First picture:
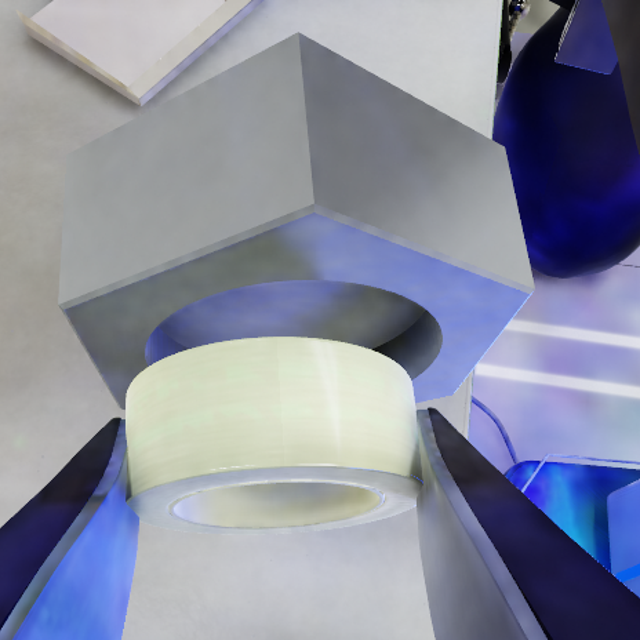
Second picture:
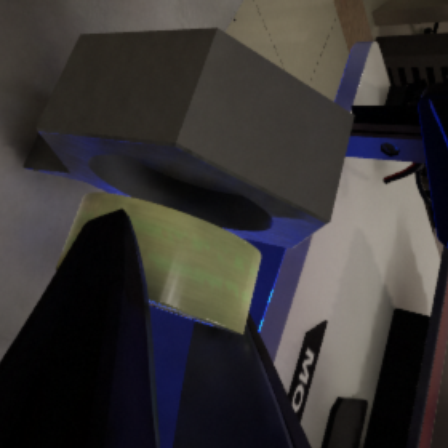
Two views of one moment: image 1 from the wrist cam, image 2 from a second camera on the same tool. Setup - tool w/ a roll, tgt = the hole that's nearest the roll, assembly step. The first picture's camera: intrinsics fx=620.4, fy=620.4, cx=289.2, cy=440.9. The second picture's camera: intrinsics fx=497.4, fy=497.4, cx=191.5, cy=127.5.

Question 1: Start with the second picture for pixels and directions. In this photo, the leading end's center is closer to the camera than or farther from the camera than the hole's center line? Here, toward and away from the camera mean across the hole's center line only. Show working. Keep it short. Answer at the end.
The second picture: leading end at (171, 228), hole at (178, 196)
The first picture: leading end at (271, 401), hole at (295, 360)
Let g be the gap along the axis, d the offset away from the second picture's camera, and s the offset to the right in the second picture
s ≈ 0.8 mm
In the second picture it looks 7.7 mm out along the axis: 0.98 g + 0.22 d = 7.7
In the first picture it looks -4.3 mm across the axis (right is positive): 0.76 d + 0.65 s = -4.3
Solving: g = 9.3 mm, d = -6.3 mm
So: closer
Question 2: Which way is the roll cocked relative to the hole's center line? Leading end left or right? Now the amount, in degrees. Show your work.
Leading end at (171, 228)
10 mm back along its center line: (157, 269)
If it were straight, that would be at (157, 269)
The difference has a component of 0.3 px right
At about 4.28 px/mm, that's 0.3 / 4.28 = 0.1 mm
Its tail end leans asin(0.1 / 10) = 1° that way, so its leading end points left
So: 1° left
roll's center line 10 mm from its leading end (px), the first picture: (275, 460)
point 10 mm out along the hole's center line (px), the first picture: (299, 414)
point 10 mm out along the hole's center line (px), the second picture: (166, 233)
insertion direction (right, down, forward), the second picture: [0.31, -0.88, 0.35]
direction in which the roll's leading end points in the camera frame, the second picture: [0.30, -0.88, 0.36]
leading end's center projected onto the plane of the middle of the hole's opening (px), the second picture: (183, 192)
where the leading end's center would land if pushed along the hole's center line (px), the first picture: (268, 350)
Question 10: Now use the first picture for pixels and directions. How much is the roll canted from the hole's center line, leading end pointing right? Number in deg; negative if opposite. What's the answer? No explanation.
0
